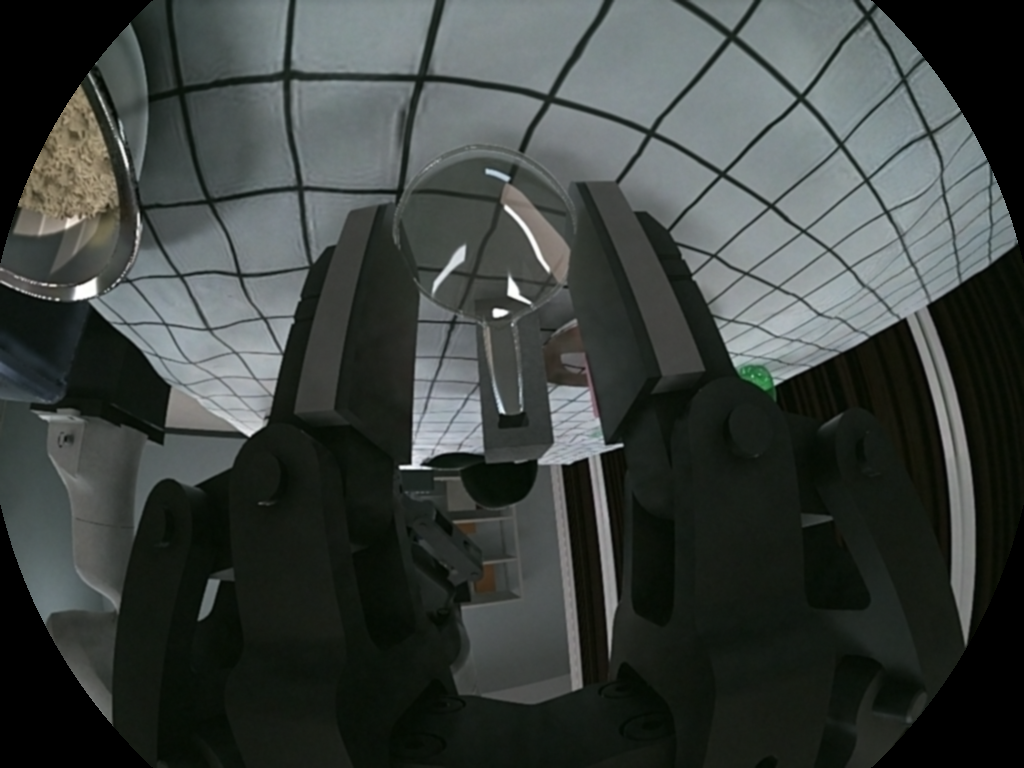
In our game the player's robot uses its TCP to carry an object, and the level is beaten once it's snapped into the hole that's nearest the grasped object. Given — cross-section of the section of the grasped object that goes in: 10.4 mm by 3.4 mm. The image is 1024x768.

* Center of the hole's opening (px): [513, 420]
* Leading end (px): [511, 412]
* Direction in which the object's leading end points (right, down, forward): [0.03, 0.34, 0.94]
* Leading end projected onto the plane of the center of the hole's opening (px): [511, 413]
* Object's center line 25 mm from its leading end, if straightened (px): [514, 394]
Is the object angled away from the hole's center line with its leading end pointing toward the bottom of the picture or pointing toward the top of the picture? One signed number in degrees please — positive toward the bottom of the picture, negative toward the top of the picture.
0.4
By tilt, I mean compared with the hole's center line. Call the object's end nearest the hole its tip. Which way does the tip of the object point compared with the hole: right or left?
Right
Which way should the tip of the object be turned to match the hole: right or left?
Left
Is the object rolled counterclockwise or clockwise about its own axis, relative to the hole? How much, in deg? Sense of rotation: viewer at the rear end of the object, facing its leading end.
1.0° clockwise
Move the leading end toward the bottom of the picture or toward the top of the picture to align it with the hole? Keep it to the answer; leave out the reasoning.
Down
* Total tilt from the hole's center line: 4.8°
